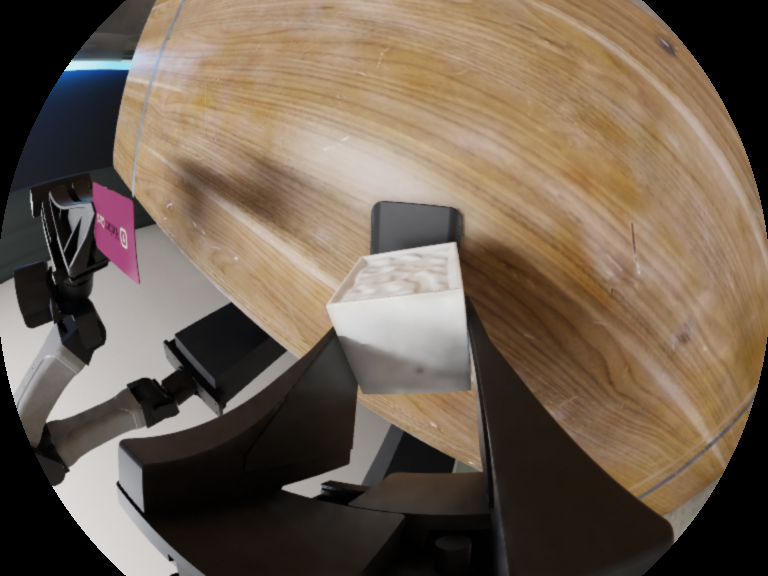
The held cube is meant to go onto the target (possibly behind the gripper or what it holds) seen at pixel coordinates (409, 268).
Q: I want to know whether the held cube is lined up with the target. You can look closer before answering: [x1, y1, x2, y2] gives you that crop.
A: [330, 190, 590, 450]
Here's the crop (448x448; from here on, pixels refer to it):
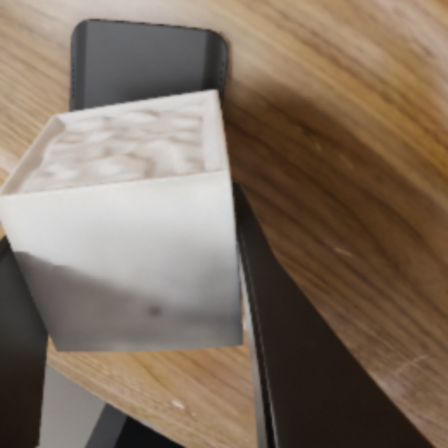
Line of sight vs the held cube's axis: 30°
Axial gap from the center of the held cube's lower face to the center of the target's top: 34.2 mm
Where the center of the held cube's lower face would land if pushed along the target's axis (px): (169, 144)
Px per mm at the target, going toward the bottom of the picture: 2.3
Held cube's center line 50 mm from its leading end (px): (129, 274)
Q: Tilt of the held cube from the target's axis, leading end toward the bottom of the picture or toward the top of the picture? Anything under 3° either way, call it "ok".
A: Up
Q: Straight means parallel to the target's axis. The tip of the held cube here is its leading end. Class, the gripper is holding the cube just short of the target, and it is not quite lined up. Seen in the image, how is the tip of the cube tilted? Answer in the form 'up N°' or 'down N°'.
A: up 6°
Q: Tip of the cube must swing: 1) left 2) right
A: 2
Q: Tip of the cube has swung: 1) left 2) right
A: 1
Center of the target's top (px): (137, 135)
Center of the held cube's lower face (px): (148, 175)
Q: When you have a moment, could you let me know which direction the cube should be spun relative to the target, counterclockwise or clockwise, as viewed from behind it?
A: Clockwise
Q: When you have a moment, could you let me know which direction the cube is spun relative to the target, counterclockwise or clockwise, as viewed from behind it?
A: Counterclockwise
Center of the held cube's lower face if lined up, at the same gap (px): (110, 164)
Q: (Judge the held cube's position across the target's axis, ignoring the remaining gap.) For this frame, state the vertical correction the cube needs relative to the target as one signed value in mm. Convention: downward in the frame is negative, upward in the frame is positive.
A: +2.1 mm
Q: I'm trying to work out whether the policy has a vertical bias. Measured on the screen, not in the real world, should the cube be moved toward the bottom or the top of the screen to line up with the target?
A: Top
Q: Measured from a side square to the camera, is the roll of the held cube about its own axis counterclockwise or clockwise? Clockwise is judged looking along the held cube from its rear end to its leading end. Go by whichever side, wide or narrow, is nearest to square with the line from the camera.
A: Counterclockwise
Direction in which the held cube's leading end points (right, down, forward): [0.20, -0.47, 0.86]
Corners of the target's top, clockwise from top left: (82, 18), (212, 30), (186, 243), (76, 220)
